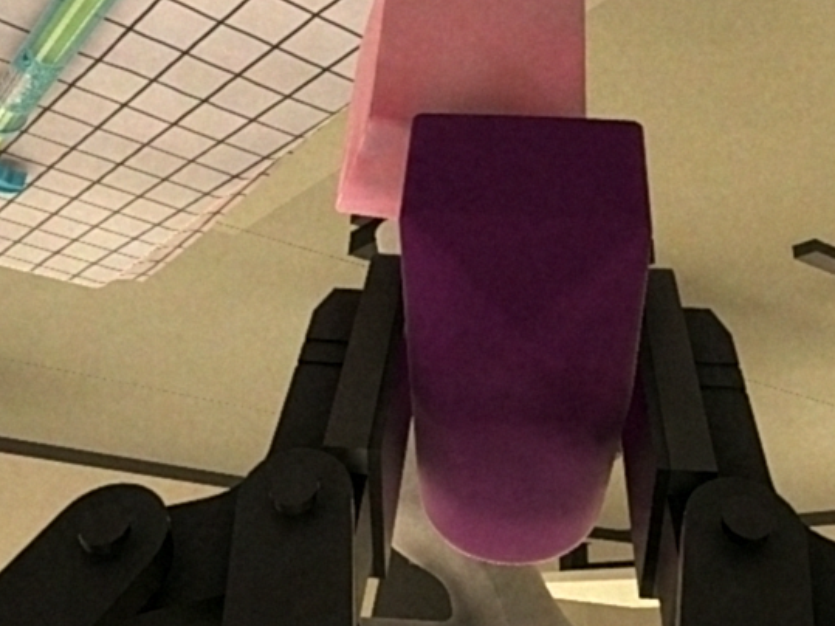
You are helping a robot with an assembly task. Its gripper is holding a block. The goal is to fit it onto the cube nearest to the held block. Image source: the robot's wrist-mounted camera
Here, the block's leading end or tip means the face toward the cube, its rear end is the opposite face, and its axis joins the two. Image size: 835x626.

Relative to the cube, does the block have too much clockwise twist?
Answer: No.
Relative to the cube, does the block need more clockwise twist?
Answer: Yes.
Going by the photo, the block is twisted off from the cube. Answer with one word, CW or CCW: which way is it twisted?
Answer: CCW
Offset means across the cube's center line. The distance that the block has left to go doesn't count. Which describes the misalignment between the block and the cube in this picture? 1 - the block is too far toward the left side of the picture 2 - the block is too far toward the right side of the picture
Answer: 2
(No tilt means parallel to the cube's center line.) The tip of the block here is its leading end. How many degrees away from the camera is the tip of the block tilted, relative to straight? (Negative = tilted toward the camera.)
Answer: 13°
